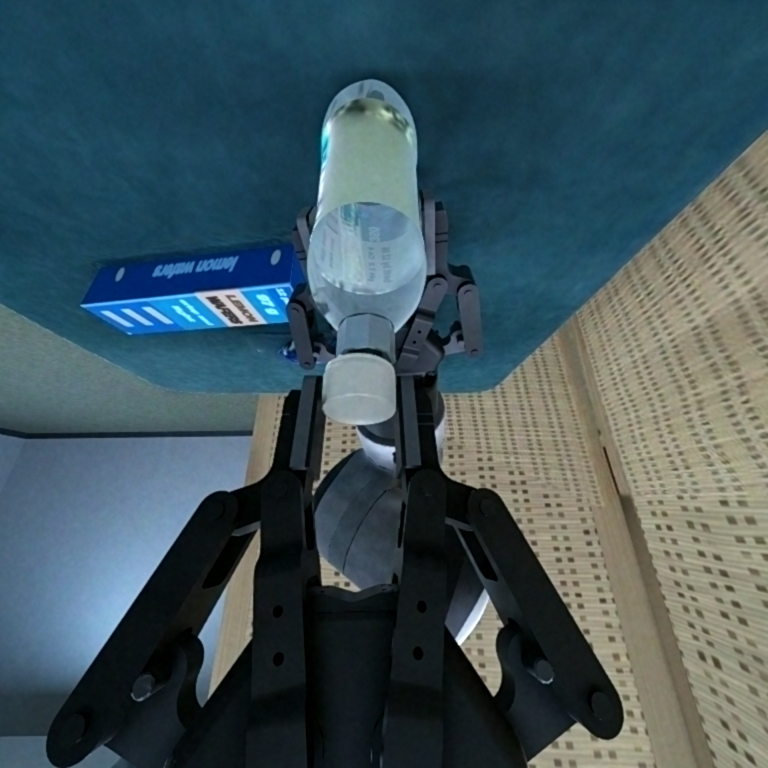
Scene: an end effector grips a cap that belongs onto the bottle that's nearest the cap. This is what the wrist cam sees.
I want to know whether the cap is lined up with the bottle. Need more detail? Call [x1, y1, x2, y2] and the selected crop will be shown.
[310, 310, 440, 440]
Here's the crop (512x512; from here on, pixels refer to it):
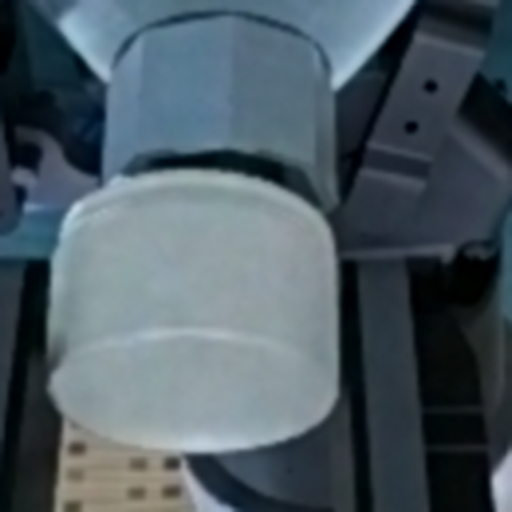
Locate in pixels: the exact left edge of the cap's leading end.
(61, 241)
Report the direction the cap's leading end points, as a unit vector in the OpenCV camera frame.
[-0.01, -0.87, 0.48]
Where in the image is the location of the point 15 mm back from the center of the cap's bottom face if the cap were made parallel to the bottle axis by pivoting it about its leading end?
(195, 374)
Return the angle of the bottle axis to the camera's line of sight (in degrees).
63 degrees
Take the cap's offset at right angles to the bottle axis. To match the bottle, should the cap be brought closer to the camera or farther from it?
Closer
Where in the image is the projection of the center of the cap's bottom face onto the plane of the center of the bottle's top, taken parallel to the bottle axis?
(198, 215)
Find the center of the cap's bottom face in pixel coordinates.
(198, 245)
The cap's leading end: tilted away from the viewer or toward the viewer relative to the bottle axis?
Away
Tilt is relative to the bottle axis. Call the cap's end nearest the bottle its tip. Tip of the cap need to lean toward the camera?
Yes
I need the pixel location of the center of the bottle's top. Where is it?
(220, 200)
